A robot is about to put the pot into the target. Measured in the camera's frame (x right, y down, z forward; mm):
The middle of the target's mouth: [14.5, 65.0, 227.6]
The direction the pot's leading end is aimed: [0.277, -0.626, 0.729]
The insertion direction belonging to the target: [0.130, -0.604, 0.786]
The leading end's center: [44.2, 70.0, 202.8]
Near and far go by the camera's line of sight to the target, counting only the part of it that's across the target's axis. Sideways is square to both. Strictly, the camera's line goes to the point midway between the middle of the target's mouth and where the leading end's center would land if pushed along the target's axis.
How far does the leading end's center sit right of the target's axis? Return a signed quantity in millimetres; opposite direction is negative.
33.0
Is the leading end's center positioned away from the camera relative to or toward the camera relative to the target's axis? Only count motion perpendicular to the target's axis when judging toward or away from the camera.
Toward
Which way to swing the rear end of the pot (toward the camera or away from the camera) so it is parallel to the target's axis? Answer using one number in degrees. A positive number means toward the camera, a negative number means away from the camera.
2
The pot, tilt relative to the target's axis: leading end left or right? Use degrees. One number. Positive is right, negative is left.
9
